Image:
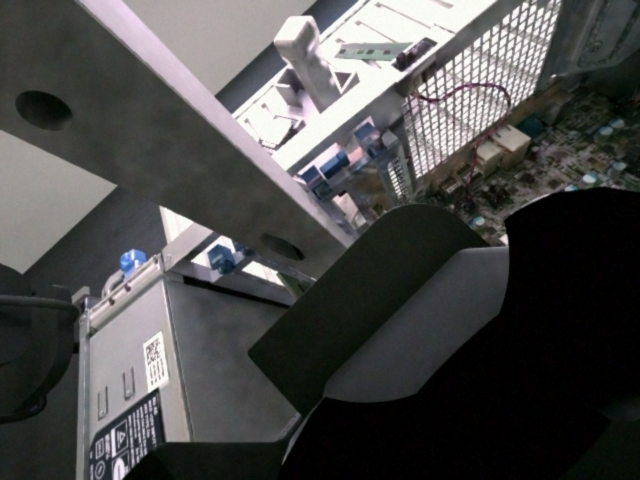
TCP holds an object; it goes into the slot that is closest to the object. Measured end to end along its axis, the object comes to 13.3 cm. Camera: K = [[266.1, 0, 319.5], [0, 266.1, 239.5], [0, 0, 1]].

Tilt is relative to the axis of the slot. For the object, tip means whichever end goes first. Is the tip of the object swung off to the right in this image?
No.

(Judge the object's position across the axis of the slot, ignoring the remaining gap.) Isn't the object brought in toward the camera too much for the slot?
No

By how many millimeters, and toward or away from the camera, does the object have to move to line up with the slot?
9.6 mm toward the camera.

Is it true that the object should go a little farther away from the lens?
No
